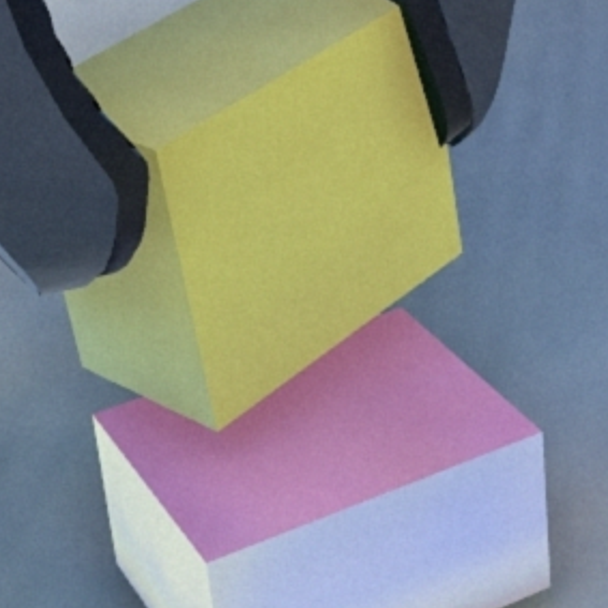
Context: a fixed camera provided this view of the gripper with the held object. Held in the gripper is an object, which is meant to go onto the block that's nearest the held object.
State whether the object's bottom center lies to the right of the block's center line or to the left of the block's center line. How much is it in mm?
Left, 1.9 mm
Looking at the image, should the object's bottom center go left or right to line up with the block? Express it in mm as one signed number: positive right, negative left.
1.9
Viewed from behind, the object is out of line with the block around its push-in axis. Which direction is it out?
Counterclockwise
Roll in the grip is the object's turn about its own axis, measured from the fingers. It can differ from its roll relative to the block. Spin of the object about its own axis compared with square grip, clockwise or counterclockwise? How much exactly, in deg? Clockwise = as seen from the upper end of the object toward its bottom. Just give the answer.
Counterclockwise, 19°
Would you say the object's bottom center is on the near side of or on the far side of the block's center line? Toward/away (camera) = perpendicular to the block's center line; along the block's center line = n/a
Far side
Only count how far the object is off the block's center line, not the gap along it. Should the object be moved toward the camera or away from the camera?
toward the camera
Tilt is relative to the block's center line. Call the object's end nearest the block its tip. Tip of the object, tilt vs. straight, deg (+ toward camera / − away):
-3°
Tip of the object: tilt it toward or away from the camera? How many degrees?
Toward, 3°
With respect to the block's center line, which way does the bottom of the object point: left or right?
Right
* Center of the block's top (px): (313, 422)
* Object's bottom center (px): (277, 308)
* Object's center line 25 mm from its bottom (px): (228, 52)
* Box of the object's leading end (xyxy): [82, 203, 462, 432]
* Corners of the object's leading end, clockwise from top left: (82, 366), (327, 203), (462, 252), (217, 432)
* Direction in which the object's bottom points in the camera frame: [0.12, 0.88, 0.46]
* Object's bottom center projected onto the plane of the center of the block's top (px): (281, 343)
